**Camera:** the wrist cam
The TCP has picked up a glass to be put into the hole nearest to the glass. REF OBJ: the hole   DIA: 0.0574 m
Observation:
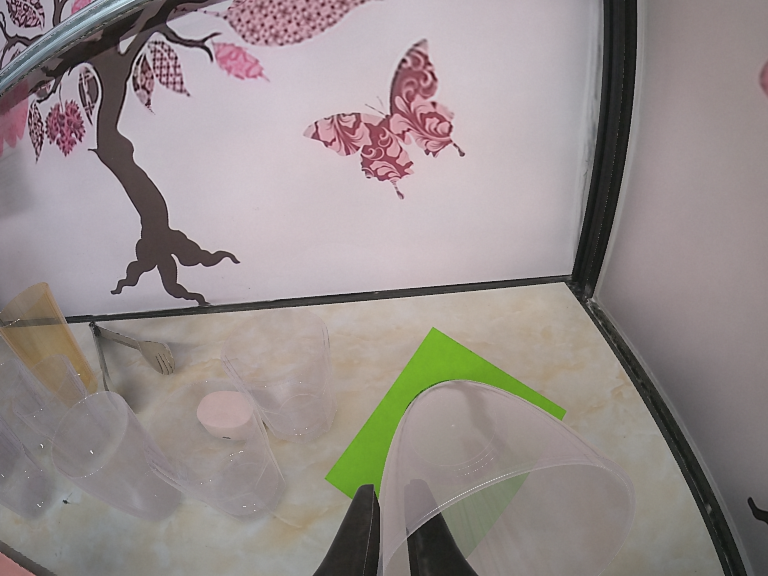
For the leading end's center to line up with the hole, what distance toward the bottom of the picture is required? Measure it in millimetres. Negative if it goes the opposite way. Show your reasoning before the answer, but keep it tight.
Leading end at [453, 428], hole at [454, 433]
Gap along the axis ≈ 31.0 mm
Pushed straight in, it lands at [449, 425]
Its miss has a component of 7.3 px toward the top of the picture
Scale that way ≈ 1.86 px/mm
Offset = 7.3 / 1.86 = 3.9 mm
Final answer: 3.9
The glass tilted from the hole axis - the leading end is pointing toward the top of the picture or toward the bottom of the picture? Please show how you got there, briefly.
Leading end at [453, 428]
50 mm back along its center line: [486, 501]
If it were straight, that would be at [465, 436]
The difference has a component of 69.5 px toward the bottom of the picture
At about 3.06 px/mm, that's 69.5 / 3.06 = 22.7 mm
Its tail end leans asin(22.7 / 50) = 27° that way, so its leading end points toward the top of the picture
Final answer: Up
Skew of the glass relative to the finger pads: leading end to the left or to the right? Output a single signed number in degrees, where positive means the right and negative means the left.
-2
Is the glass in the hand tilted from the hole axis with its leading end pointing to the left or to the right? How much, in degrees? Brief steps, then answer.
Leading end at [453, 428]
50 mm back along its center line: [486, 501]
If it were straight, that would be at [465, 436]
The difference has a component of 23.3 px to the right
At about 3.19 px/mm, that's 23.3 / 3.19 = 7.3 mm
Its tail end leans asin(7.3 / 50) = 8° that way, so its leading end points to the left
Final answer: 8° left
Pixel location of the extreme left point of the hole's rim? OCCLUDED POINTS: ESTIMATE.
[399, 434]
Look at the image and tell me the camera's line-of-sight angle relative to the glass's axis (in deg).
33
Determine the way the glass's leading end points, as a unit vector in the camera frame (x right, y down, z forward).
[-0.04, -0.12, 0.99]
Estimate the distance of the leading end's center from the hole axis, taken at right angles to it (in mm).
4.7
